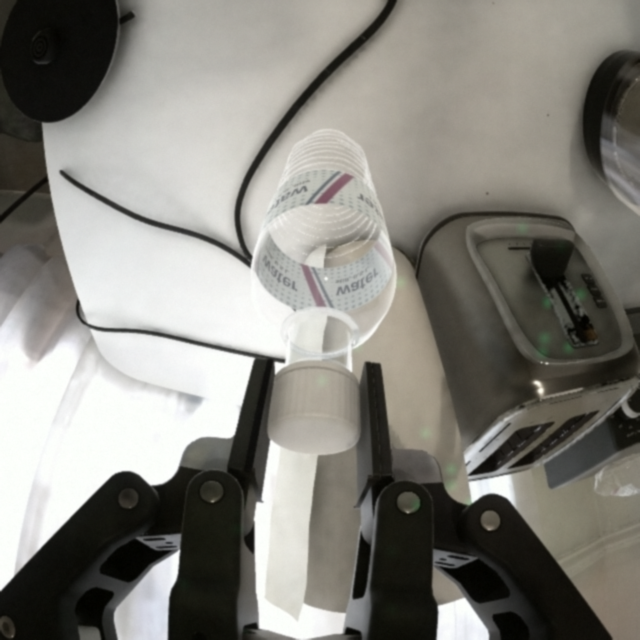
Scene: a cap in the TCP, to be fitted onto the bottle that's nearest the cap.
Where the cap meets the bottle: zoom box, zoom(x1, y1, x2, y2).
zoom(260, 320, 390, 450)
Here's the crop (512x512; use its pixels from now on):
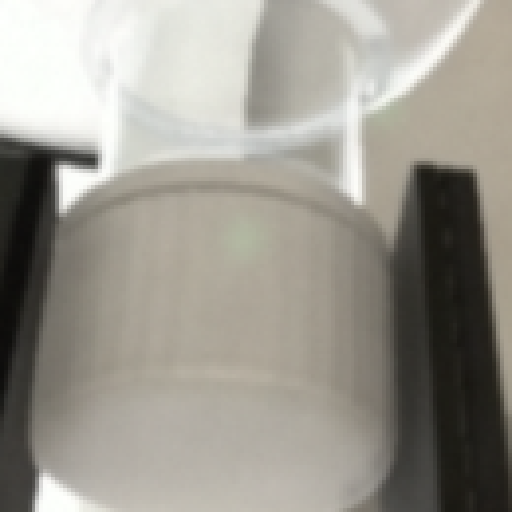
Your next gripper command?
Swing the cap's back end 5.7° further from the camera, pivoting on its leading end. Shift the cap 0.6 mm further from the camera. Then slide it straight on.
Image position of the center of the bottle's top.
(226, 221)
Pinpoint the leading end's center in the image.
(220, 266)
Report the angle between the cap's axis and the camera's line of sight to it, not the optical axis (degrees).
55.2
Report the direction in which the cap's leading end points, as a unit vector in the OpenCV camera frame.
[0.03, -0.68, 0.73]
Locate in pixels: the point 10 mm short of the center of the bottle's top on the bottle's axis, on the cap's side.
(221, 328)
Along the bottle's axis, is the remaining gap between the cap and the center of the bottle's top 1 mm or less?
no
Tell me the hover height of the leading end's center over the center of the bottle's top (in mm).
4.6
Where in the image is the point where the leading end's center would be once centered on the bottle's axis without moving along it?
(224, 270)
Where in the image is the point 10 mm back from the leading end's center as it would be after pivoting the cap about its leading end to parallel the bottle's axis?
(214, 378)
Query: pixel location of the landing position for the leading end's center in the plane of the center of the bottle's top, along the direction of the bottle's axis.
(222, 217)
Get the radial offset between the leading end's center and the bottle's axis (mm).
0.7
